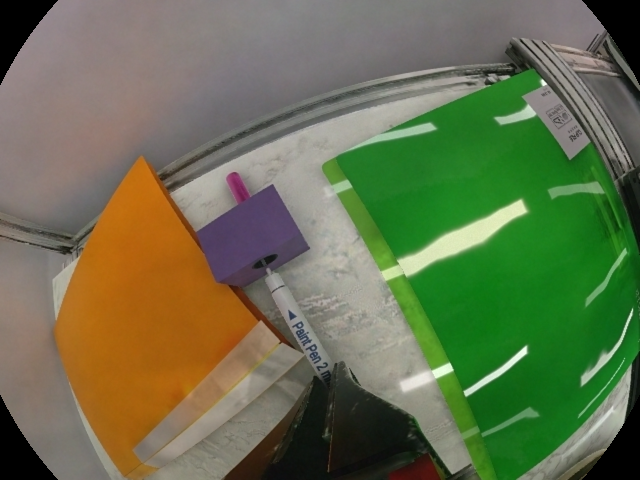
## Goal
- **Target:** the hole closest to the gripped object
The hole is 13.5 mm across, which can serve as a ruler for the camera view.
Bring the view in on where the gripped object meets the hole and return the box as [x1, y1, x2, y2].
[210, 220, 310, 320]
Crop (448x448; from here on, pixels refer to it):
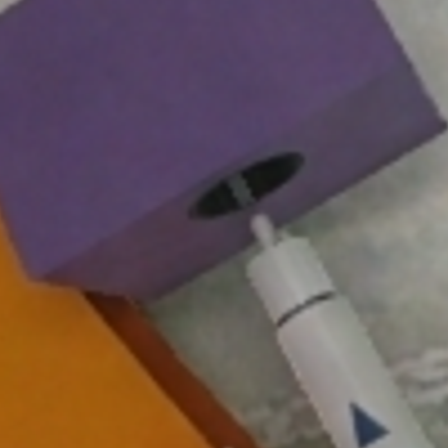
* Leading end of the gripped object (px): (256, 215)
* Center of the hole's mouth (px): (246, 187)
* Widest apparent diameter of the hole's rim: 113 px
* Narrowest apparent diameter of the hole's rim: 32 px
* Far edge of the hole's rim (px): (253, 201)
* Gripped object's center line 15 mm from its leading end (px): (314, 324)
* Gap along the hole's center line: 4 mm
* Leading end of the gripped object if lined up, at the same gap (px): (260, 213)
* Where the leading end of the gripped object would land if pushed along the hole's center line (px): (242, 189)
